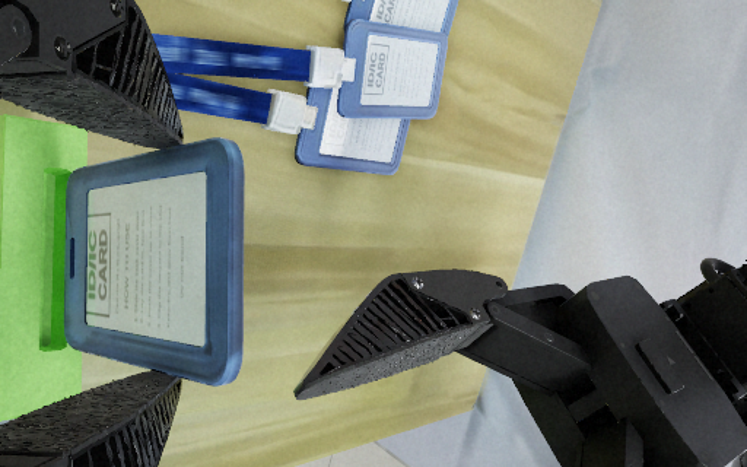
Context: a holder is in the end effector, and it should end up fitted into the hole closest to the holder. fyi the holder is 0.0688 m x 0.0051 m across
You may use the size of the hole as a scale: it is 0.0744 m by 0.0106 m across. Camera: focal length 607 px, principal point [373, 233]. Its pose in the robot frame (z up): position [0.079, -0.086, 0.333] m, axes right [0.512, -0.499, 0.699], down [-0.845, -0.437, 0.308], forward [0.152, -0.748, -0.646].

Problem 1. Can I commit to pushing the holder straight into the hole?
Yes. It's lined up and straight, so push it straight in.

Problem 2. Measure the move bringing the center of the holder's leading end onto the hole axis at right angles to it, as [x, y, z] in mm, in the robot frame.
[0.2, -0.2, 0.0]

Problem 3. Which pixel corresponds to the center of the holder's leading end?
[70, 258]

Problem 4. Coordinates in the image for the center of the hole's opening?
[55, 258]

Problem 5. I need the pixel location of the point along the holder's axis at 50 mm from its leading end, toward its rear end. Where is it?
[131, 259]

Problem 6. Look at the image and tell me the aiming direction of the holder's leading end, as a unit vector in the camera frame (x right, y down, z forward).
[-0.74, 0.02, 0.67]

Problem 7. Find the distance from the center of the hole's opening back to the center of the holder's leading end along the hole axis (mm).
15 mm

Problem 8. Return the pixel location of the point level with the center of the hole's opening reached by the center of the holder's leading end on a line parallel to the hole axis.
[54, 258]
